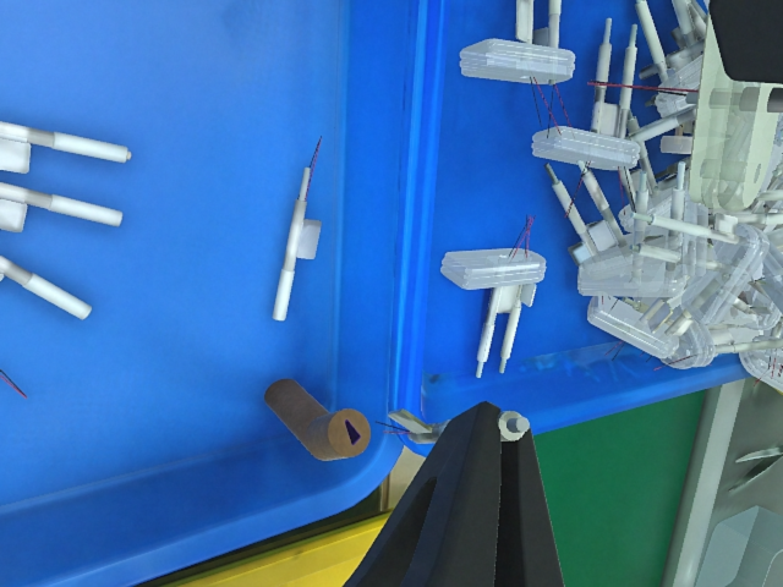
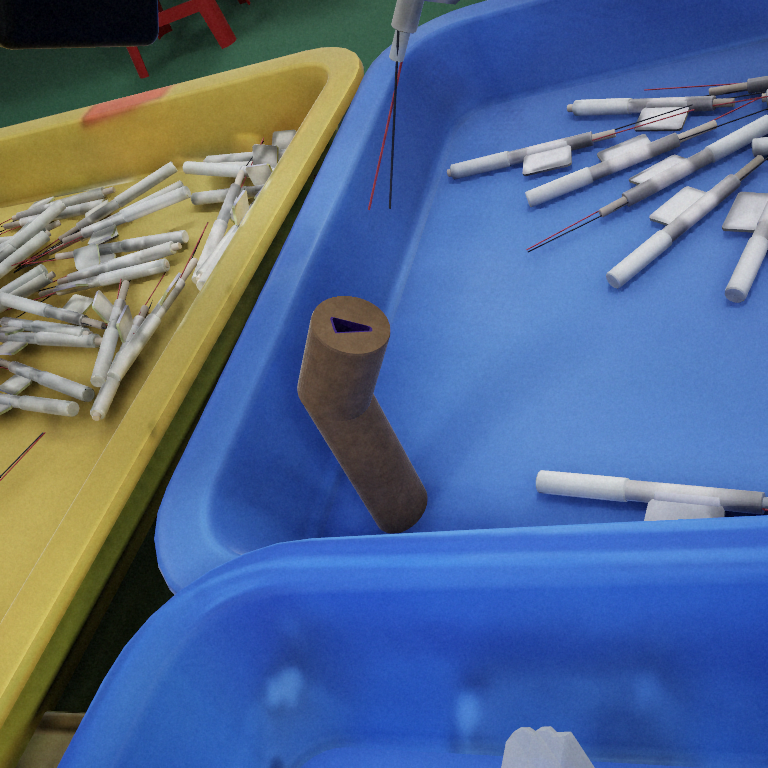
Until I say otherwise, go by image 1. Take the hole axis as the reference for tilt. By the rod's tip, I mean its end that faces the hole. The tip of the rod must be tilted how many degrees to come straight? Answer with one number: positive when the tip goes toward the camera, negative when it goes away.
+13°
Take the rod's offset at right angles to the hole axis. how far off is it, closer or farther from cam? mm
closer, 2.9 mm
